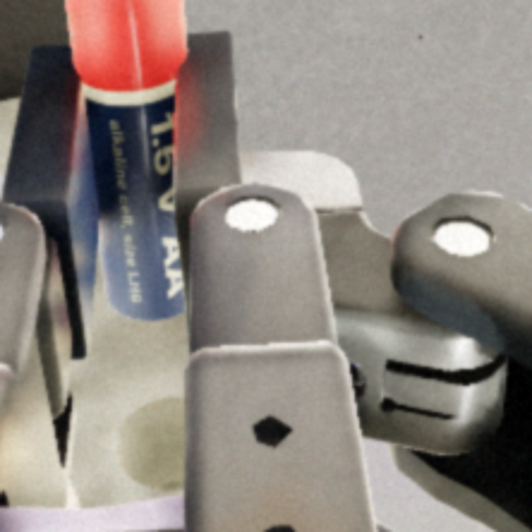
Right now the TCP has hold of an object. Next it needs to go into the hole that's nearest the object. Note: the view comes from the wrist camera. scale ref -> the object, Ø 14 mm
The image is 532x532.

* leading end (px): (155, 291)
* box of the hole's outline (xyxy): [115, 396, 235, 490]
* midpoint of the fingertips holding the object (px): (140, 109)
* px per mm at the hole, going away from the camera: 5.1

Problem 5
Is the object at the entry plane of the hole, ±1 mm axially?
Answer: no
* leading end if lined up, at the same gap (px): (160, 300)
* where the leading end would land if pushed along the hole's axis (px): (170, 432)
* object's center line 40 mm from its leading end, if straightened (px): (129, 37)

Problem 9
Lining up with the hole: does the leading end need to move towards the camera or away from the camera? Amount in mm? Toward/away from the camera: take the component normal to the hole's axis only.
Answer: towards, 2 mm

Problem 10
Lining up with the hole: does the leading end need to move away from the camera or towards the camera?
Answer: towards

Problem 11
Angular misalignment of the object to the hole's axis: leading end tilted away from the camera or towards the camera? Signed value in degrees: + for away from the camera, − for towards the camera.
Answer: -1

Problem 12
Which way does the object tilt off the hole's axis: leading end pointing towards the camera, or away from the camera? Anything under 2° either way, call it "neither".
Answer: neither

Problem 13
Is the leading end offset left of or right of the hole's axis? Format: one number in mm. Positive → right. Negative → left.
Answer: -1
